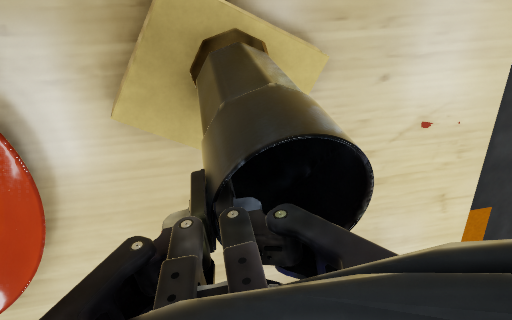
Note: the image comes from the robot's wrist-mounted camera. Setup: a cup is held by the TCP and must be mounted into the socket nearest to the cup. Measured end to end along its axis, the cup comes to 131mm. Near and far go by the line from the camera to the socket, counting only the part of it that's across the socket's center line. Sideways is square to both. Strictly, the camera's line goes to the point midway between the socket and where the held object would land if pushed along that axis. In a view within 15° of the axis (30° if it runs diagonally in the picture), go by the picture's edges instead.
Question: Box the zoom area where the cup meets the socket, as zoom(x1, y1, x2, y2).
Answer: zoom(120, 0, 430, 310)
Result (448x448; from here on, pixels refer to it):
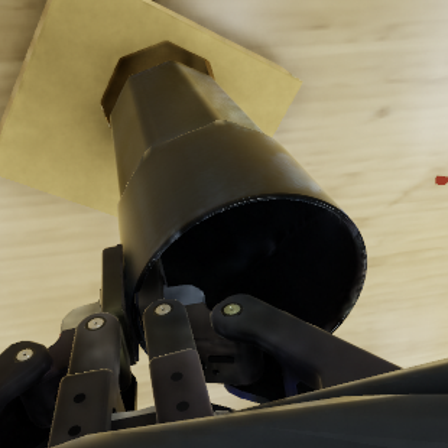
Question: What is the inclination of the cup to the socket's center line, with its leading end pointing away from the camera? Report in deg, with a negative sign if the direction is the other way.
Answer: -8
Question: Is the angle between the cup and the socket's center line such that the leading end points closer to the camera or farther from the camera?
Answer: Closer
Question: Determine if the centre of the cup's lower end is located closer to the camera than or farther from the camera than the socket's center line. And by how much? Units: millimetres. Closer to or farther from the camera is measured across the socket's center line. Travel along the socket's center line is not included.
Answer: 3.9 mm farther
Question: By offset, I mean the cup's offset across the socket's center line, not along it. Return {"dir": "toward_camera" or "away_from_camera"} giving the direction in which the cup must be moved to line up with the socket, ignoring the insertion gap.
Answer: {"dir": "toward_camera"}
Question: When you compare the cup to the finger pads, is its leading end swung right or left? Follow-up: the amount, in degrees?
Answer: 6° left
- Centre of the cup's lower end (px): (166, 114)
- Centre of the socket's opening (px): (162, 104)
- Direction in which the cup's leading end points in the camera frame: [-0.24, -0.58, 0.78]
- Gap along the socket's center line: 4.3 mm
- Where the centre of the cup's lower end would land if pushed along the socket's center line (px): (165, 111)
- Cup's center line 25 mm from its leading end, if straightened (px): (177, 131)
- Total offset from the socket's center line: 4.0 mm
